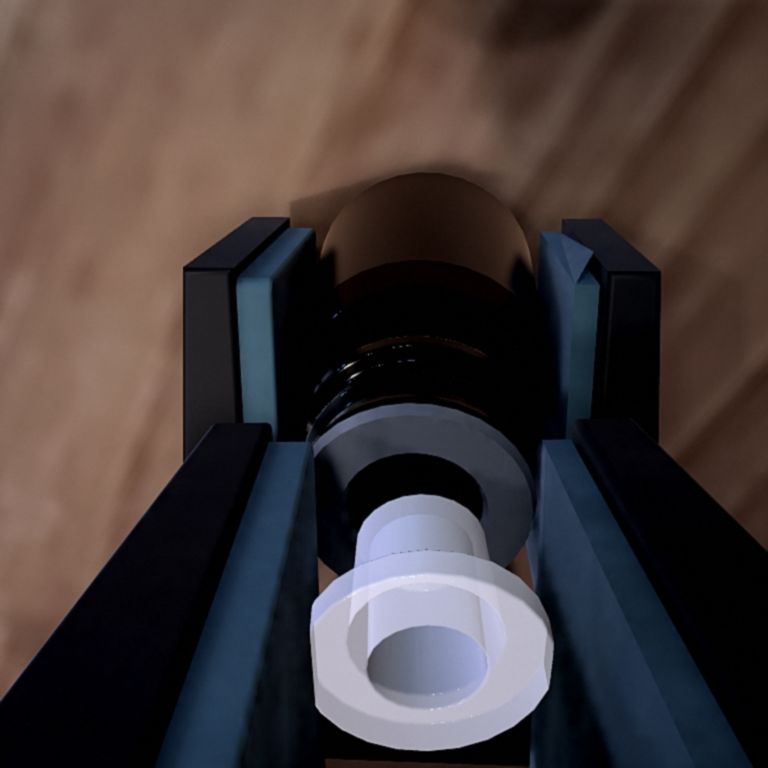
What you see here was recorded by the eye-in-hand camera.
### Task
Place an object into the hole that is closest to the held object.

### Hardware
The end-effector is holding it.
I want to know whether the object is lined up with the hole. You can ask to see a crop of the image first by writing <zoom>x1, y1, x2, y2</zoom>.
<zoom>310, 320, 660, 670</zoom>
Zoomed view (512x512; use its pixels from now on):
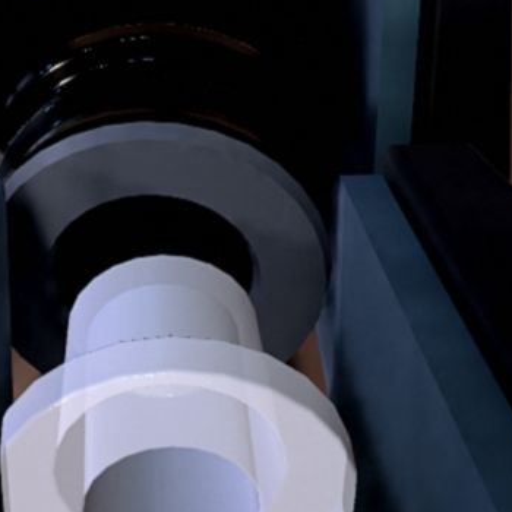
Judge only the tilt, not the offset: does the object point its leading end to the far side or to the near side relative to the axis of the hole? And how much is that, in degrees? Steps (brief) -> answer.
If it were straight, the object would be seen about 41° from end-on
It's seen about 42° from end-on
Its tail end leans 42 - 41 = 1° to the far side, so its leading end points to the near side
So: 1° to the near side
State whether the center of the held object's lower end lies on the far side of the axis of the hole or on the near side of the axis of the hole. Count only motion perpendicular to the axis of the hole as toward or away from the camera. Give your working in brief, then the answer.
Leading end at [162, 327], hole at [152, 282]
Gap along the axis ≈ 1.7 mm
Pushed straight in, it lands at [162, 307]
Its miss has a component of 24.3 px to the far side
Scale that way ≈ 14.44 px/mm
Offset = 24.3 / 14.44 = 1.7 mm
So: Far side
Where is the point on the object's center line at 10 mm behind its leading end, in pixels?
[169, 471]
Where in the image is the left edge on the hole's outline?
[49, 277]
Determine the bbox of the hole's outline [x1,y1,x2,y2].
[50, 199, 254, 359]
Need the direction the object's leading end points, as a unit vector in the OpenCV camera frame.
[0.00, -0.52, 0.85]
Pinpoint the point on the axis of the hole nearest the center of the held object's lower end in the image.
[151, 302]
